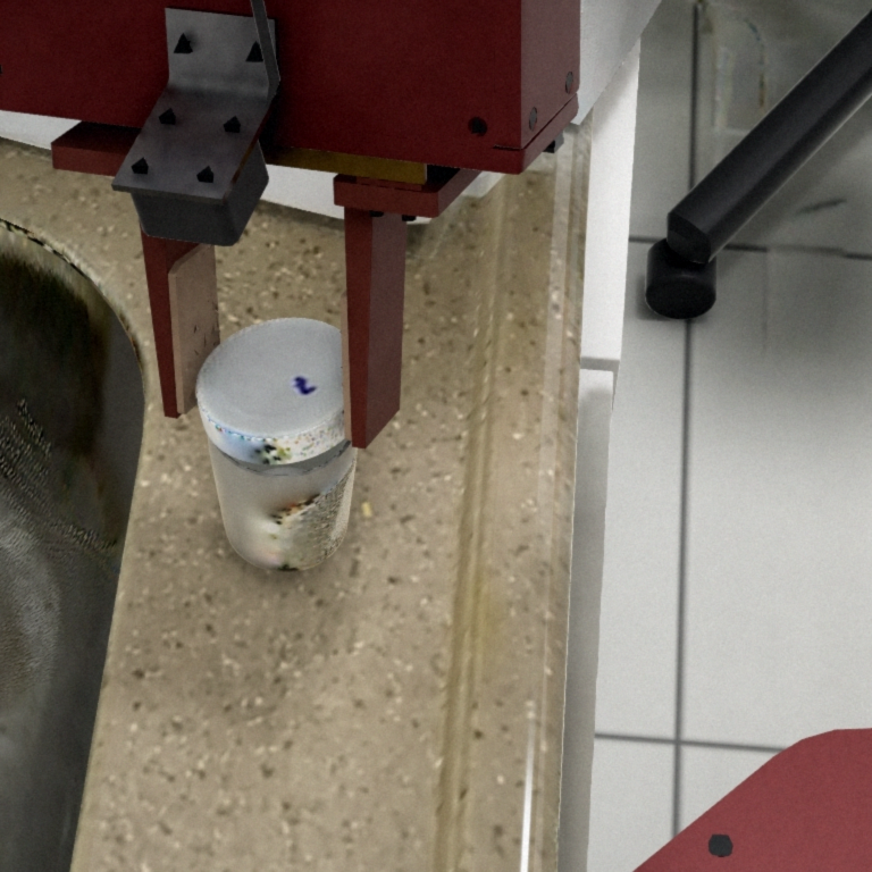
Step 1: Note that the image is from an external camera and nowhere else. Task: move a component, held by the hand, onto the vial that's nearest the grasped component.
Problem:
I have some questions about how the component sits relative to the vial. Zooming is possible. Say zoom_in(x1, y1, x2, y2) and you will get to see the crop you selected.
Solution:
zoom_in(210, 250, 490, 530)
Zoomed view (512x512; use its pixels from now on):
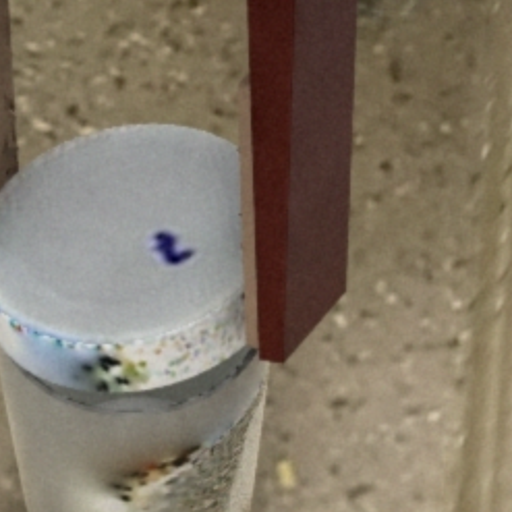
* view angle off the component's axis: 45°
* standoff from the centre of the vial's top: 5.4 mm
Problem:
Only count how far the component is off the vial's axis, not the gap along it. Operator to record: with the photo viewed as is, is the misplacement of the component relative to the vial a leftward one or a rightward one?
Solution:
Rightward
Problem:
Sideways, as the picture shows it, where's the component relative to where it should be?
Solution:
Too far right
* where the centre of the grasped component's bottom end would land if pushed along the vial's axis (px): [138, 302]
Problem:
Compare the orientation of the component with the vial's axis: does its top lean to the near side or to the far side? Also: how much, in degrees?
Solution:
10° to the far side
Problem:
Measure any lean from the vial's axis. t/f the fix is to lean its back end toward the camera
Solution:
true
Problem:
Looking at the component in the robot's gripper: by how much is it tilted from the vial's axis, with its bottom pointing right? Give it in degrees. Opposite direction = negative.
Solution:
+9
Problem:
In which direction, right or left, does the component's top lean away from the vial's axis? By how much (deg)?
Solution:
9° left
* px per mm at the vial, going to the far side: 5.9
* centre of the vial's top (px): [132, 298]
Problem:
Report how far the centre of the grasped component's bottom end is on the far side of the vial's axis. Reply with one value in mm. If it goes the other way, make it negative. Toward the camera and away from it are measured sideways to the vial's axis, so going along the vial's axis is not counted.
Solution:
-0.7
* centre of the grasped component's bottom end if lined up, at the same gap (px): [131, 275]
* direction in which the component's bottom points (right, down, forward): [0.14, 0.68, 0.72]
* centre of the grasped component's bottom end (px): [137, 279]
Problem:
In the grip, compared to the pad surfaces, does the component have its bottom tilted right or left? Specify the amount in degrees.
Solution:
0°
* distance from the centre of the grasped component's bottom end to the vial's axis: 1.1 mm
